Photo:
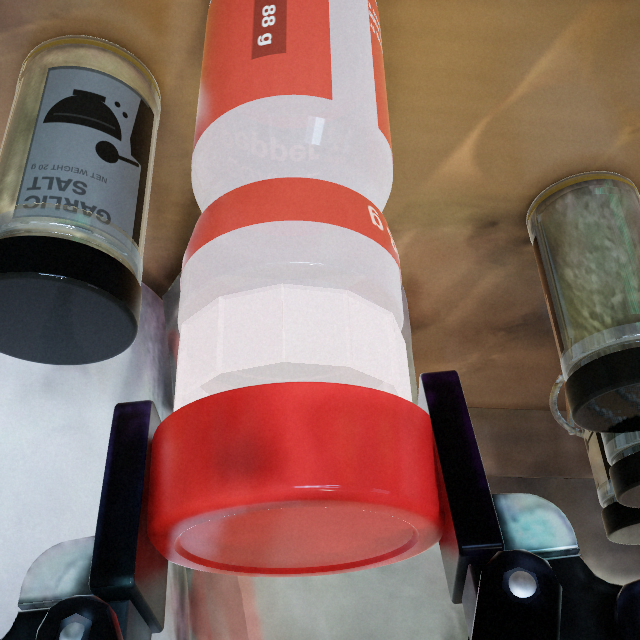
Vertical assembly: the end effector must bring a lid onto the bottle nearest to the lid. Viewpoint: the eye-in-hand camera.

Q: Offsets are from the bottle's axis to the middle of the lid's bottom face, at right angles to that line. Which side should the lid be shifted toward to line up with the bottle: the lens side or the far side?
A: the far side
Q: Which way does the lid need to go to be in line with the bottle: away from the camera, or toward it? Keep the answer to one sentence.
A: It needs to go away from the camera.
